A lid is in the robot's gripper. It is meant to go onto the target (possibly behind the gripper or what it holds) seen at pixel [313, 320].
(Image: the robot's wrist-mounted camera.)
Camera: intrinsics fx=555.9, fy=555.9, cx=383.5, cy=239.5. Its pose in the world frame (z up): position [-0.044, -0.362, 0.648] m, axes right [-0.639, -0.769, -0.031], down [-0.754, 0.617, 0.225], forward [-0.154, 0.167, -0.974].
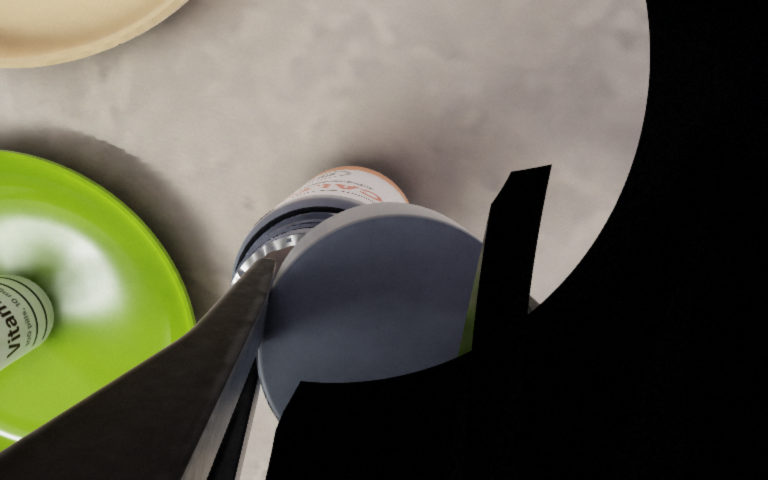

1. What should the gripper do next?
Swing the lid's rear end 6 deg left and 5 deg to the far side, pivoting on its leading end. Shift the lid 15.6 mm left and 8.3 mm to the far side. Then push it straight on.

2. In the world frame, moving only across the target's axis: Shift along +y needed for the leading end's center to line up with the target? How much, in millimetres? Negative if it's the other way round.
15.9

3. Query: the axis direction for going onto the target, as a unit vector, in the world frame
[0.00, 0.00, -1.00]

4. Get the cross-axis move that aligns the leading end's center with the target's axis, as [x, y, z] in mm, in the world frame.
[7.7, 15.9, 0.0]
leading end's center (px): (387, 320)
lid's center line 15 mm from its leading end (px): (395, 347)
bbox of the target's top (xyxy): [223, 234, 403, 402]
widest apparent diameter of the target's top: 180 px
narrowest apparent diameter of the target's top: 166 px
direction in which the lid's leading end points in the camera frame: [-0.09, -0.17, 0.98]
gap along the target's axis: 10.4 mm
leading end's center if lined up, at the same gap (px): (305, 339)
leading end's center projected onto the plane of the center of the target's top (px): (389, 303)
